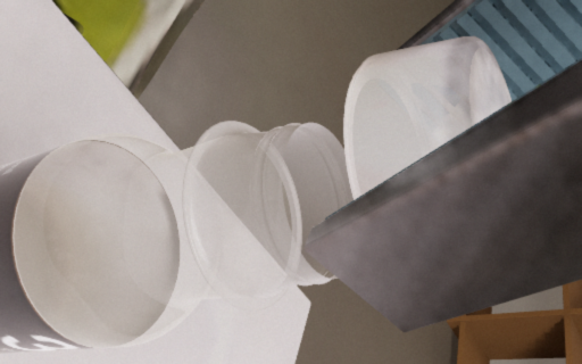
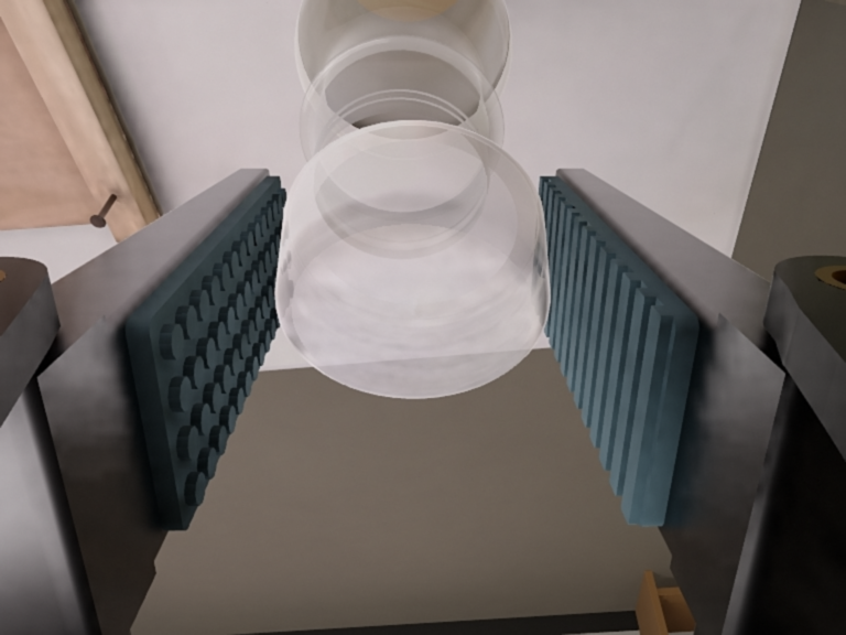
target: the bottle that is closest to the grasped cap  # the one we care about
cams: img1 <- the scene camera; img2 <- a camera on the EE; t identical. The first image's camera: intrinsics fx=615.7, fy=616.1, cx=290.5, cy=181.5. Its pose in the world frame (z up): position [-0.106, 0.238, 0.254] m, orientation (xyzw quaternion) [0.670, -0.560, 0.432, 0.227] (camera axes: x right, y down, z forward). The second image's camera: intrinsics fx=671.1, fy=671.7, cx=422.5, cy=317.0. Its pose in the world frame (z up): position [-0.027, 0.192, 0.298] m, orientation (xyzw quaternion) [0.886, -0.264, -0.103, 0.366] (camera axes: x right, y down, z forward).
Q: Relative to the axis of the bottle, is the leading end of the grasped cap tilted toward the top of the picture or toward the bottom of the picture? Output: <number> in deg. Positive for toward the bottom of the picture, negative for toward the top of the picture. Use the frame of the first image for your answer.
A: -1

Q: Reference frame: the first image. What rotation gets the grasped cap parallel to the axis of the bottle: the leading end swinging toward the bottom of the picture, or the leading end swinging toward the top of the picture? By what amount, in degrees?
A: 1 deg down

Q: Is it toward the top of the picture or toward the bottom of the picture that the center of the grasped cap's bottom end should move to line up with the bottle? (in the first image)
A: down
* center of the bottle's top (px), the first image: [313, 201]
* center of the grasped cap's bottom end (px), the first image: [393, 166]
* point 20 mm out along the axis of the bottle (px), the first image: [403, 184]
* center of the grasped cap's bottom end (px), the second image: [414, 231]
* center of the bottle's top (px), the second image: [401, 183]
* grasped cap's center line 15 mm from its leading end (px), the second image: [413, 294]
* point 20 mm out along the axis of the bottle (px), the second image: [399, 250]
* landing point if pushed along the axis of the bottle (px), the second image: [414, 169]
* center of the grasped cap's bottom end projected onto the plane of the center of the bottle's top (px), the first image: [310, 183]
